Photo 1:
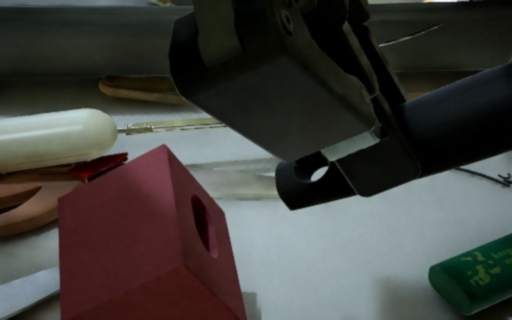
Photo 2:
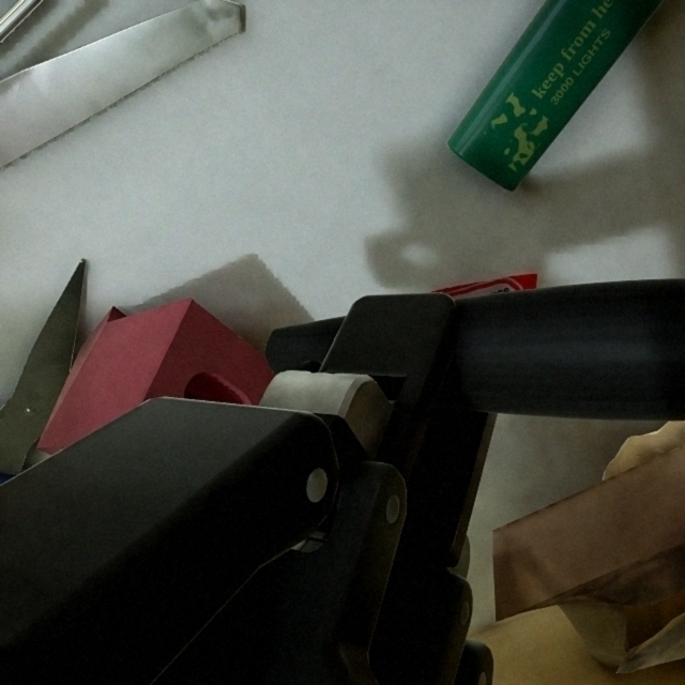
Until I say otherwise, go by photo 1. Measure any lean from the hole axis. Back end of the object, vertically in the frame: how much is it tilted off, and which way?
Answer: 6°, down

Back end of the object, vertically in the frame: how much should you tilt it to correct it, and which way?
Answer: 6°, up

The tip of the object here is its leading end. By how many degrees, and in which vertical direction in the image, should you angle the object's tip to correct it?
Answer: 6° down

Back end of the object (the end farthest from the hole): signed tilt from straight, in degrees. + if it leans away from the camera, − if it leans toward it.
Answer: -7°

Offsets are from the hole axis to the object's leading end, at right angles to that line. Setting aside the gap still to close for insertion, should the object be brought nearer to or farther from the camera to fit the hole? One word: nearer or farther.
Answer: nearer
